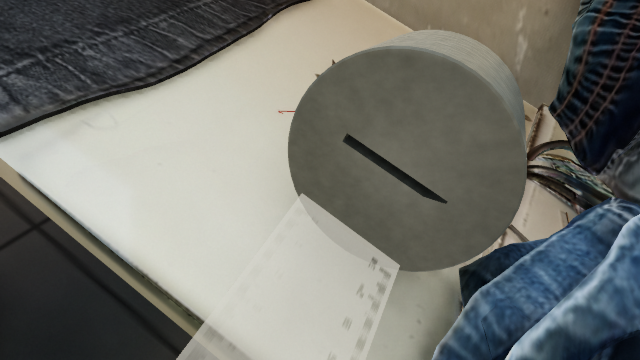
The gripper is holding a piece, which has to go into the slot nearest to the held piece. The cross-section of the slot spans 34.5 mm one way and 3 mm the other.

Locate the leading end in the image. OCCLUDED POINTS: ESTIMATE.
(349, 231)
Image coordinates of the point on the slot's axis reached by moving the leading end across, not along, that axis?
(378, 192)
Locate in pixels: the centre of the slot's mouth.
(393, 170)
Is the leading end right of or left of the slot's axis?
left
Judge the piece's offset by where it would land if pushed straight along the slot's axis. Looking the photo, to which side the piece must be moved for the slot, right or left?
Right
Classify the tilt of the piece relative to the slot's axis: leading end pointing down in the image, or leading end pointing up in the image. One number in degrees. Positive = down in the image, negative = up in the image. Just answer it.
-10
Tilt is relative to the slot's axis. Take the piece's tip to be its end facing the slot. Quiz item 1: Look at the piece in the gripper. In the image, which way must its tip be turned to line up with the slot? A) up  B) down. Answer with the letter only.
B
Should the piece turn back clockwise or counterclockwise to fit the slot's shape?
counterclockwise
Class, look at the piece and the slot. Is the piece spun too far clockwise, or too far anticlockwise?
clockwise
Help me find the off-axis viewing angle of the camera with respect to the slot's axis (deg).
26°
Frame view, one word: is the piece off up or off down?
down
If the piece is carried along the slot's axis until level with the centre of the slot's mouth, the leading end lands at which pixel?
(366, 206)
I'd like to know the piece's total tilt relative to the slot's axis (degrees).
11°
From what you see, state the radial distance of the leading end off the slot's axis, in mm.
15.4 mm
